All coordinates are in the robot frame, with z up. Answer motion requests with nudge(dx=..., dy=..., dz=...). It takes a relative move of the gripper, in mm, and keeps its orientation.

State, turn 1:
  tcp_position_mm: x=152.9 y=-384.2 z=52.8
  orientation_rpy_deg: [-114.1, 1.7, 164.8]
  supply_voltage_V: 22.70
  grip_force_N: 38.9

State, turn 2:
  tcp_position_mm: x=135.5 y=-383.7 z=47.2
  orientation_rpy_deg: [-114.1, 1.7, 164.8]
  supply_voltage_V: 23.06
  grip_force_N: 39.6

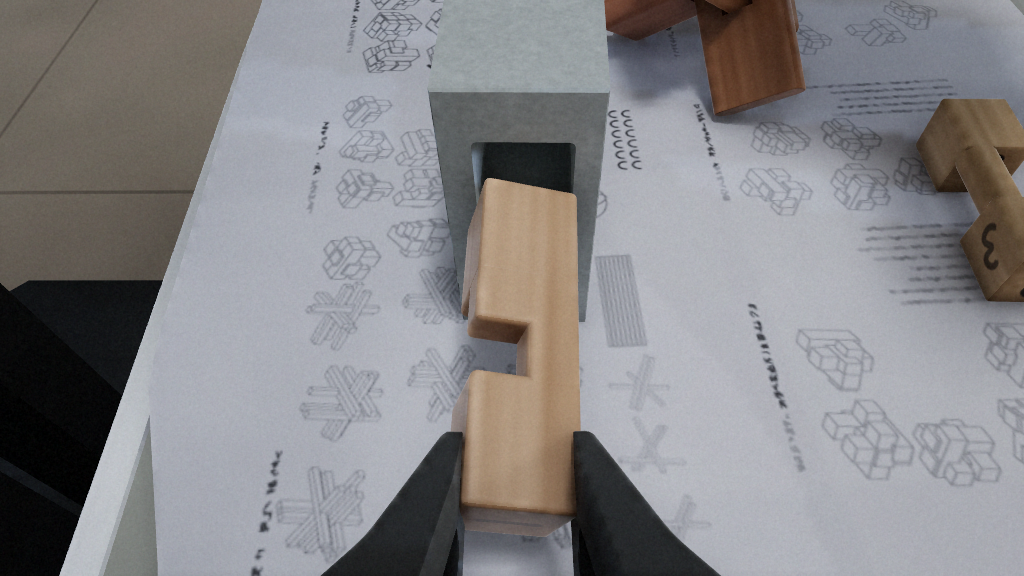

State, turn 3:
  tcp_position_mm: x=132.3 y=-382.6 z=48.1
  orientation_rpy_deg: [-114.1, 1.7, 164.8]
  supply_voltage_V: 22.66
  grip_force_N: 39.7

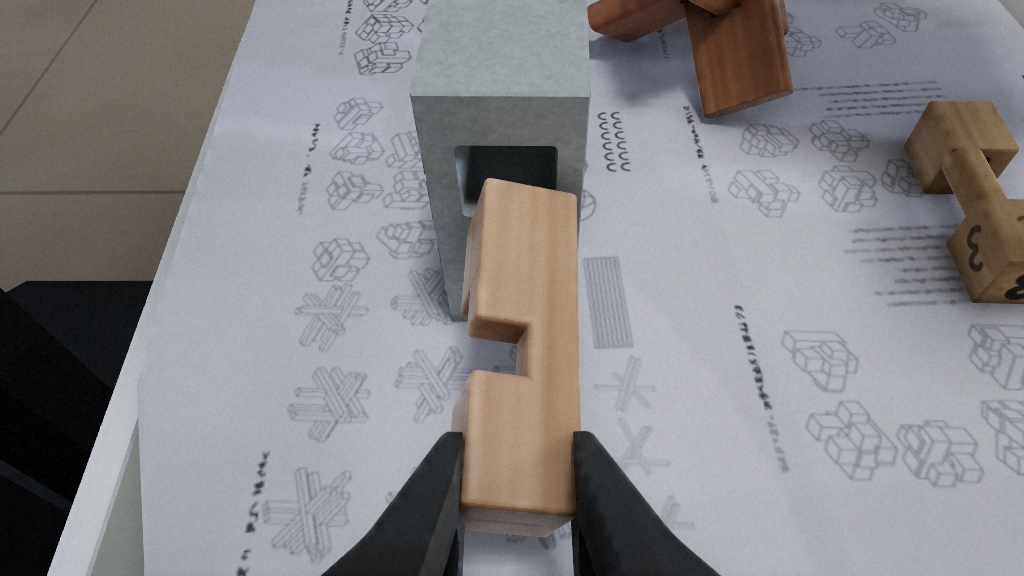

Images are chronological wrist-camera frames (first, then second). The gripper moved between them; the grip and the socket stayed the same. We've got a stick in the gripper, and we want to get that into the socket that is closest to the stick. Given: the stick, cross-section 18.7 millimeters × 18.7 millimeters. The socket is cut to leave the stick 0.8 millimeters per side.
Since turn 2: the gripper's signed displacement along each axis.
x=-3.2 y=1.1 z=0.9
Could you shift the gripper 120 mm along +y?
nudge(dx=0.0, dy=120.0, dz=0.0)
